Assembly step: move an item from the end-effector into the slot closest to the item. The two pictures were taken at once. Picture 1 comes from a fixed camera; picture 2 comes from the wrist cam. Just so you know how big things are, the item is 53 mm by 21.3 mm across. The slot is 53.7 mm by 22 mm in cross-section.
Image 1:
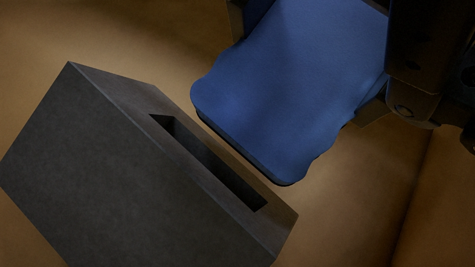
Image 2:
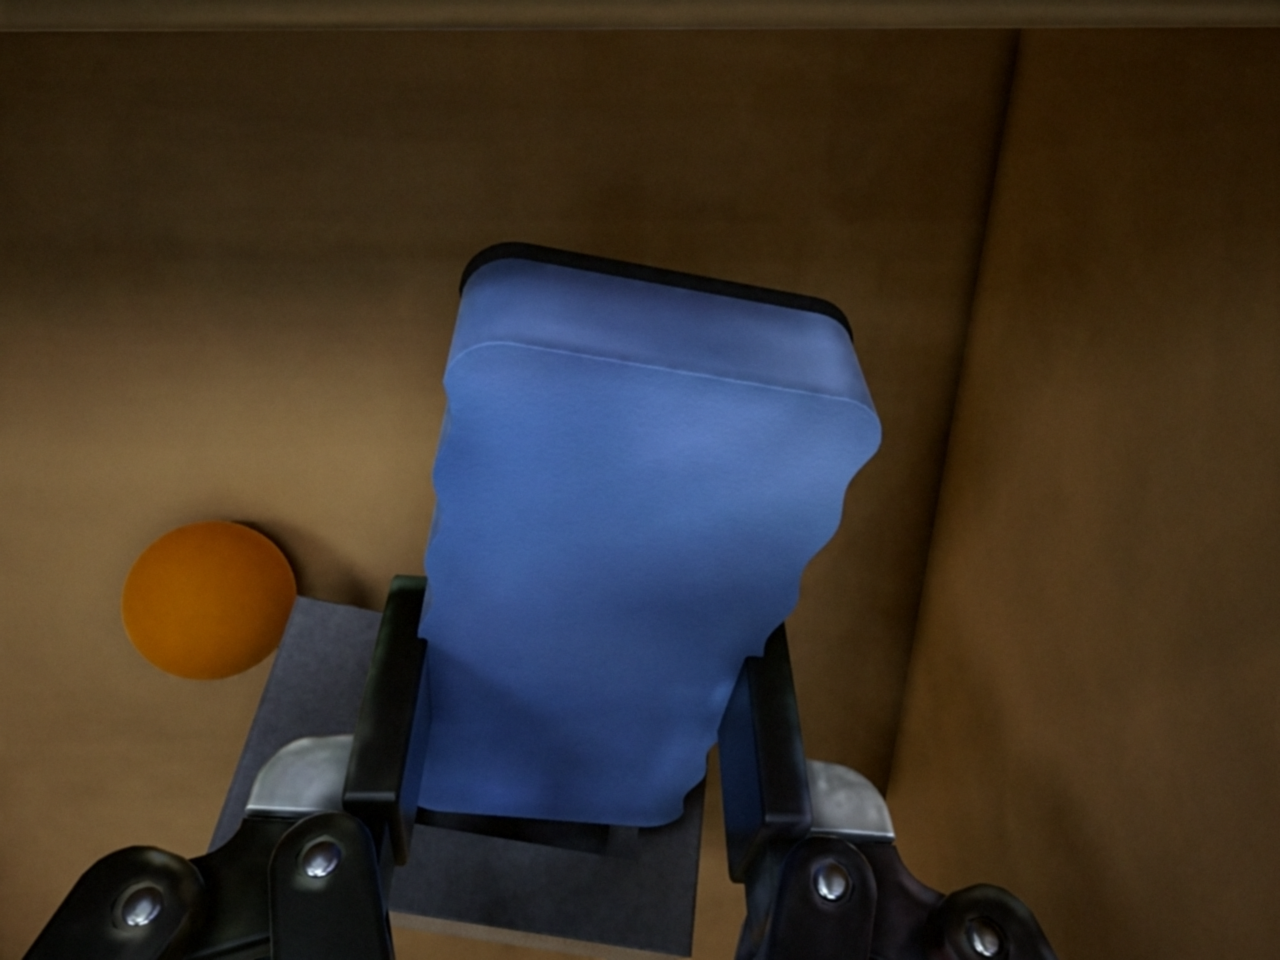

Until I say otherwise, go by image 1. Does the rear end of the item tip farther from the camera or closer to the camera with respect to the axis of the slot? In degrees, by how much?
16.9° farther

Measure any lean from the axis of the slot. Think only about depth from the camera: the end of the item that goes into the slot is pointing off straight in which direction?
Toward the camera

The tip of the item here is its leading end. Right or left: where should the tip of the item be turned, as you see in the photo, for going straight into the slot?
right

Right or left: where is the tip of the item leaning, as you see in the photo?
left

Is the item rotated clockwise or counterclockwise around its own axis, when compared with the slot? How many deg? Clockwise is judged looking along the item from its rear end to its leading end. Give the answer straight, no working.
5.2° counterclockwise
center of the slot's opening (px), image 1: [209, 159]
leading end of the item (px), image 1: [235, 147]
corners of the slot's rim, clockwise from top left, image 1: [146, 112], [173, 116], [268, 202], [255, 213]
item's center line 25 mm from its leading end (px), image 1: [278, 99]
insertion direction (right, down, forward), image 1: [-0.62, 0.77, 0.17]
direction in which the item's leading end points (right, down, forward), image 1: [-0.66, 0.74, -0.12]
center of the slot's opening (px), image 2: [516, 782]
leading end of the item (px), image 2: [544, 769]
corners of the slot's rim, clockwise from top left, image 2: [399, 706], [649, 751], [636, 860], [369, 816]
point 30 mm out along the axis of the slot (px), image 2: [531, 748]
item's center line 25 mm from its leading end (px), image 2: [565, 699]
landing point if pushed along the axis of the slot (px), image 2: [539, 778]
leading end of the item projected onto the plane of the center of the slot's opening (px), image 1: [219, 166]
